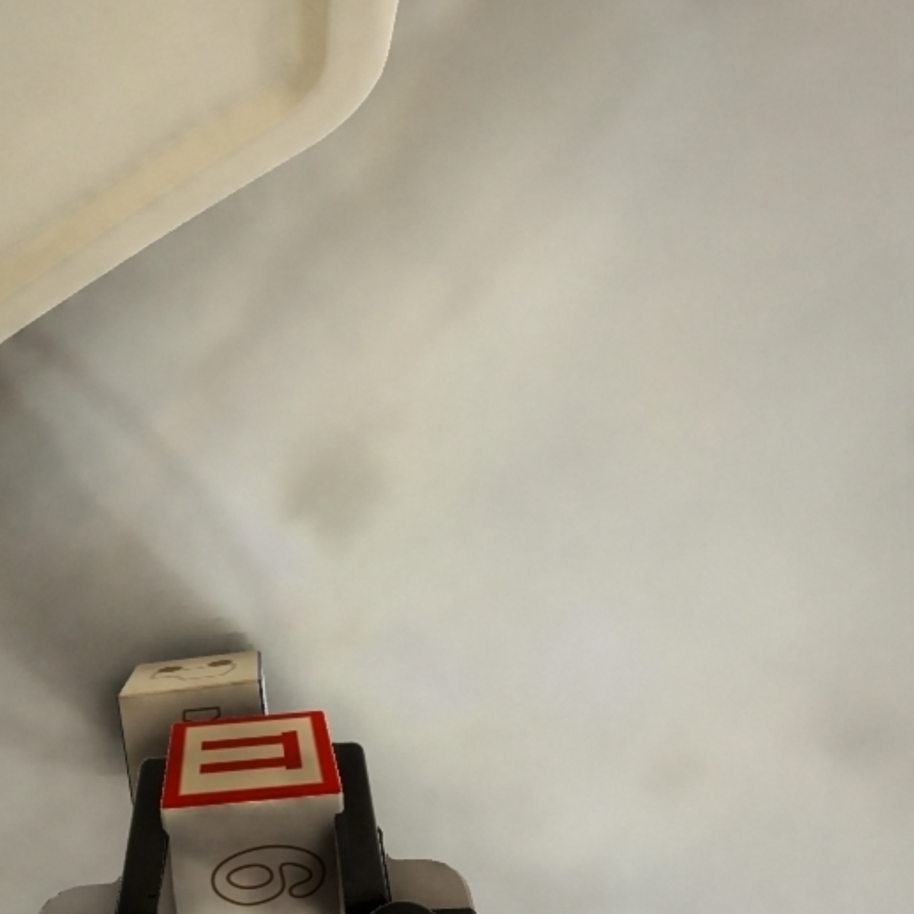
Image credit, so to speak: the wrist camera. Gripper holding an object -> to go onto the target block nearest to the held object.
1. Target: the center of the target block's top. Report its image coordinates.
[197, 757]
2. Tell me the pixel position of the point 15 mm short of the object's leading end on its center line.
[255, 825]
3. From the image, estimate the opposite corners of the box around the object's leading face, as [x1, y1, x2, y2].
[171, 708, 331, 851]
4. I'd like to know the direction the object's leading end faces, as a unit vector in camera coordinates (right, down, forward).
[-0.07, -0.31, 0.95]
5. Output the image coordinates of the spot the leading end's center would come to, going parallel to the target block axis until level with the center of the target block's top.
[253, 771]
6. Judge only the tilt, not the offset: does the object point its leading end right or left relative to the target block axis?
left
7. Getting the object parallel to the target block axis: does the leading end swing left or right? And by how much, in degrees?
3° right
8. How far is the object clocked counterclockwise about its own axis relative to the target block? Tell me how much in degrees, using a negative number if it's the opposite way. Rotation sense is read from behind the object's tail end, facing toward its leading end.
-3
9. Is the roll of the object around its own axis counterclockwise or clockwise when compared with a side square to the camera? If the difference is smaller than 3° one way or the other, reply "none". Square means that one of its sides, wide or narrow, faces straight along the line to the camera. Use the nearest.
none
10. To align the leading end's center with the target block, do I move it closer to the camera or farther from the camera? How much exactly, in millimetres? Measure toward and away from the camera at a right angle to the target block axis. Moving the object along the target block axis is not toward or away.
1.8 mm closer
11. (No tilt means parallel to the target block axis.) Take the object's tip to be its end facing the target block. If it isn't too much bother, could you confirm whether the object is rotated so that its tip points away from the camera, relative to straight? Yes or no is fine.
No
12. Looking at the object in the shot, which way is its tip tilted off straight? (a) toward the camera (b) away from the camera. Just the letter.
a
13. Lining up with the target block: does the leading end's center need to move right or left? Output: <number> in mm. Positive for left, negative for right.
11.9
